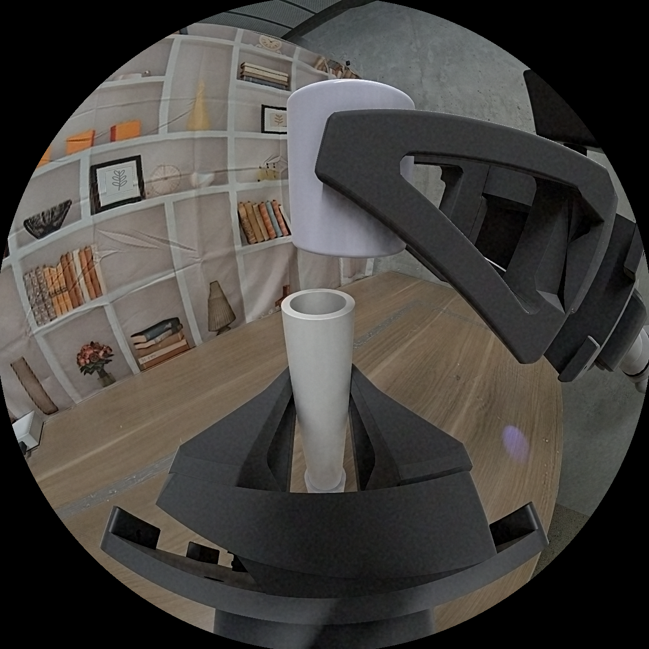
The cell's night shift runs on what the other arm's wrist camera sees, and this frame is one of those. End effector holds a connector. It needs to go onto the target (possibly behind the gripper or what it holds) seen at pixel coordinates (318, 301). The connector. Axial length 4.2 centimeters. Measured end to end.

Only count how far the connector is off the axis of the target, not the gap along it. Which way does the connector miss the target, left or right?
right
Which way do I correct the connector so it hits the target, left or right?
left
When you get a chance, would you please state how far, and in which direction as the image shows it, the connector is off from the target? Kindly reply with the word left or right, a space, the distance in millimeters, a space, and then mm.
right 10.1 mm
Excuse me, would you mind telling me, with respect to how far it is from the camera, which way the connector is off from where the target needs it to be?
Too near the camera
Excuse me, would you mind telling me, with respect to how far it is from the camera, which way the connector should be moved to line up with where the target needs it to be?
Farther from the camera
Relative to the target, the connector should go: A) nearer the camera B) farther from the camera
B
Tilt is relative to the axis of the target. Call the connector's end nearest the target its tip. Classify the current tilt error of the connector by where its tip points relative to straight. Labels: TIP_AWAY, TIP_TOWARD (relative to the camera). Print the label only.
TIP_AWAY
